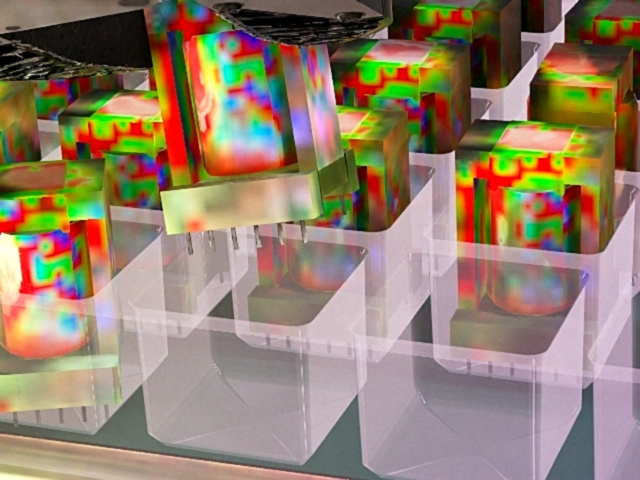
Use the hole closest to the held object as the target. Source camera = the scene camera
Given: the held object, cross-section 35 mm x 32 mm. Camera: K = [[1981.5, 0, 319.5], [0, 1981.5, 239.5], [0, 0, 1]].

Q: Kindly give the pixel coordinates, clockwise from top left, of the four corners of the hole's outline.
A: (123, 305), (201, 229), (372, 248), (305, 327)

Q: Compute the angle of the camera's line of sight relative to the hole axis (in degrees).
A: 65

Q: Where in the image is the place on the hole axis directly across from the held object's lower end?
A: (248, 242)

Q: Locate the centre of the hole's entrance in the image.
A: (250, 276)

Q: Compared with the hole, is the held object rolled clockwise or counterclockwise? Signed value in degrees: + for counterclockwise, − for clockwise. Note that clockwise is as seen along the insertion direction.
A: +6

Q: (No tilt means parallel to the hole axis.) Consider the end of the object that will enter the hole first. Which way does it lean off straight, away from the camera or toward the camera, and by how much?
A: Toward the camera, 15°

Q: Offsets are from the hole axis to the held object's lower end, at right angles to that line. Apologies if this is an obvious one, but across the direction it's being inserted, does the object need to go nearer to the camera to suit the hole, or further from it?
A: nearer

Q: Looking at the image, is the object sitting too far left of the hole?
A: No

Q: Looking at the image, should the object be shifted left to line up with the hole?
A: Yes

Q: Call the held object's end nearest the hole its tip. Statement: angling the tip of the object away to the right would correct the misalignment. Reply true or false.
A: false

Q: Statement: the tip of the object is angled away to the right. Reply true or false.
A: true

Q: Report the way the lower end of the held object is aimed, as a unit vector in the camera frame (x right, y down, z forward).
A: [0.15, 0.98, 0.16]

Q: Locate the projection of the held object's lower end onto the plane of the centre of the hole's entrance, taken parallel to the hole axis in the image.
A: (271, 266)

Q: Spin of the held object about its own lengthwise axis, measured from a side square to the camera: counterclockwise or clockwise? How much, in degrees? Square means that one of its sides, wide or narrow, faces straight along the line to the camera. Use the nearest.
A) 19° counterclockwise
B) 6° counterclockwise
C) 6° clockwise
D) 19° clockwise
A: D

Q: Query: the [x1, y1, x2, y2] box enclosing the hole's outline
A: [123, 229, 372, 327]

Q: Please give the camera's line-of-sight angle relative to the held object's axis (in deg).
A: 81

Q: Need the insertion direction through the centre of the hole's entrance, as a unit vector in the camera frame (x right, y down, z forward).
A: [0.05, 0.91, 0.40]

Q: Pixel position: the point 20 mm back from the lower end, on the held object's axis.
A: (254, 141)

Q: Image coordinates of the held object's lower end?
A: (269, 234)

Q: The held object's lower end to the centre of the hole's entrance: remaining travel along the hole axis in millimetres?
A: 7.7 mm

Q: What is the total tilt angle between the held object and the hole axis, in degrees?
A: 16
